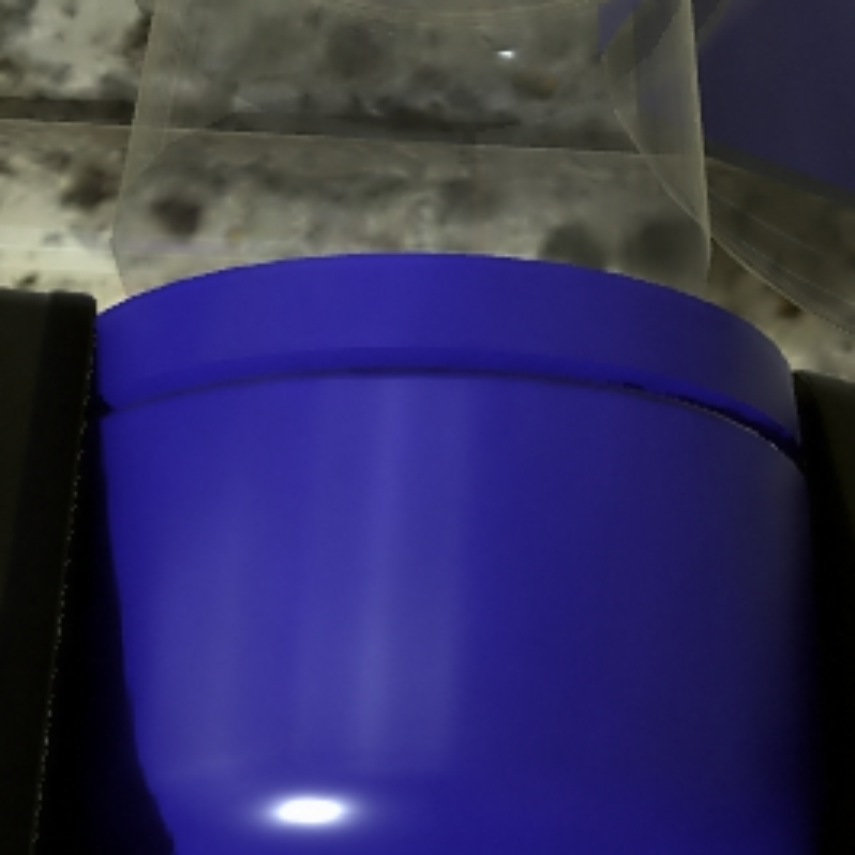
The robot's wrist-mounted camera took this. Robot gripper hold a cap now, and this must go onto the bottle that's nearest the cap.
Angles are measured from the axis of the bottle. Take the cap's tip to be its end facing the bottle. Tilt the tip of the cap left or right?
Right
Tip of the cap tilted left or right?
Left
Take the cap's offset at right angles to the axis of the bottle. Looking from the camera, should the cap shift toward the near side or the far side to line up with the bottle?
Near side
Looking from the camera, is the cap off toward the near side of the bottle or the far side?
Far side
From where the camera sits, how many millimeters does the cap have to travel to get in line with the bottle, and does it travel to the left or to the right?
1 mm, to the left
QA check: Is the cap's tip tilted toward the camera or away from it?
The tip is tilted 10° toward the camera.
